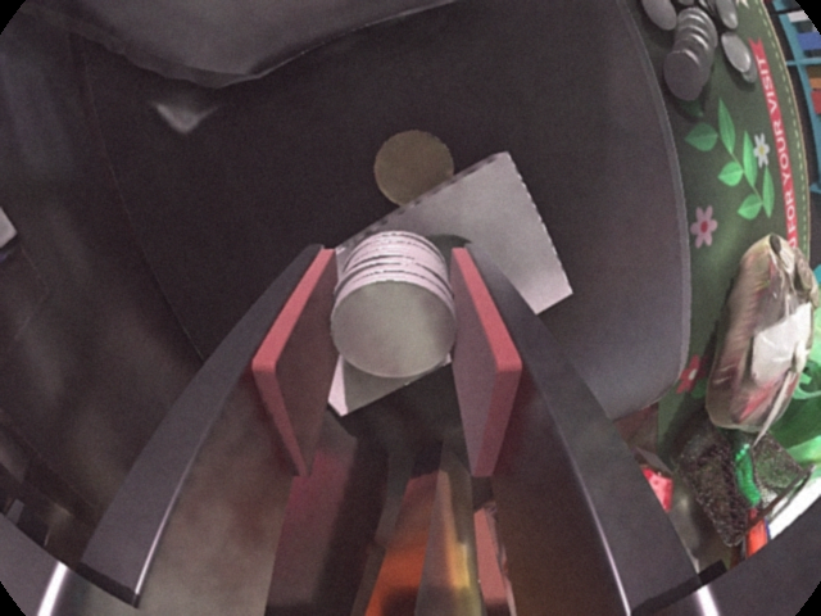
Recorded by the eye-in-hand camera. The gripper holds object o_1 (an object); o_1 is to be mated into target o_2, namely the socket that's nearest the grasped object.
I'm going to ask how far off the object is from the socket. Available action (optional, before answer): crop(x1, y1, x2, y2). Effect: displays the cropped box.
crop(220, 110, 540, 430)
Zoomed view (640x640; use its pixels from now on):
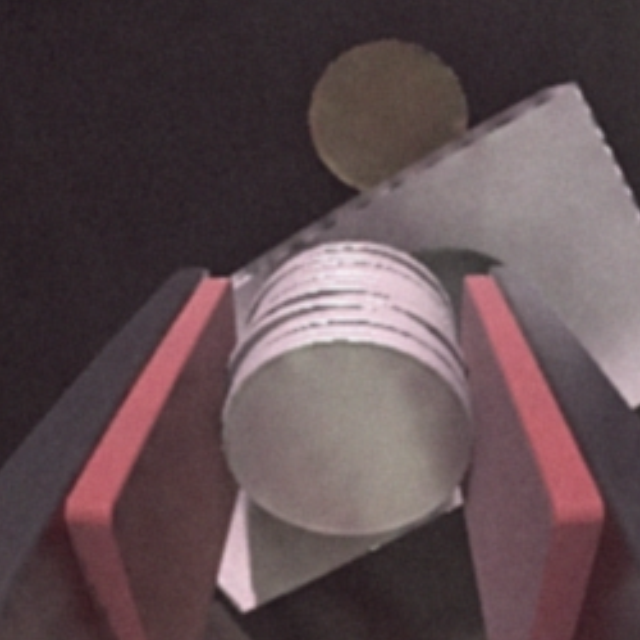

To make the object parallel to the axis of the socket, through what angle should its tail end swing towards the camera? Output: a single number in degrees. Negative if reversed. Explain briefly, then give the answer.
If it were straight, the object would be seen about 17° from end-on
It's seen about 30° from end-on
Its tail end leans 30 - 17 = 13° farther from the camera, so its leading end points closer to the camera
Final answer: 13

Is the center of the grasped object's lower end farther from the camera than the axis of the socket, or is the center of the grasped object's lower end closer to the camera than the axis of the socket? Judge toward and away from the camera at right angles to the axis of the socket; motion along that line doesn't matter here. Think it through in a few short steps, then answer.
Leading end at (351, 336), socket at (446, 347)
Gap along the axis ≈ 7.2 mm
Pushed straight in, it lands at (352, 320)
Its miss has a component of 41.9 px closer to the camera
Scale that way ≈ 7.16 px/mm
Offset = 41.9 / 7.16 = 5.9 mm
Final answer: Closer

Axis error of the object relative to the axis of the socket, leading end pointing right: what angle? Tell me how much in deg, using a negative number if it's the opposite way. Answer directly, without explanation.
3

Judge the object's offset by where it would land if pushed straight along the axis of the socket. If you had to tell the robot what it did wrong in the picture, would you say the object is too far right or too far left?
I'd say it's too far left.

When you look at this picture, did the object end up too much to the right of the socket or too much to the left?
left

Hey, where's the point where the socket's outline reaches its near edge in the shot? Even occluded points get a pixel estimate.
(432, 245)

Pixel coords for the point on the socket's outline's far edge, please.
(458, 440)

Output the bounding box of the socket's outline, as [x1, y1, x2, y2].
[343, 247, 546, 438]

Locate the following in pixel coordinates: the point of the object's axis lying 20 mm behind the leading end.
(345, 439)

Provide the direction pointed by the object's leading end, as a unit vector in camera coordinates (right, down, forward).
[-0.01, -0.58, 0.82]

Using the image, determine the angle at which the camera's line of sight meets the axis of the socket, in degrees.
19 degrees

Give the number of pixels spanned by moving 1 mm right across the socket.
7.4

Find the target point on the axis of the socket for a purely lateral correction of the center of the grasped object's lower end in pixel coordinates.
(453, 365)

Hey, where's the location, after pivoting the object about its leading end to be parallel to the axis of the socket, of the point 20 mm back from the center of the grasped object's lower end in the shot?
(346, 399)
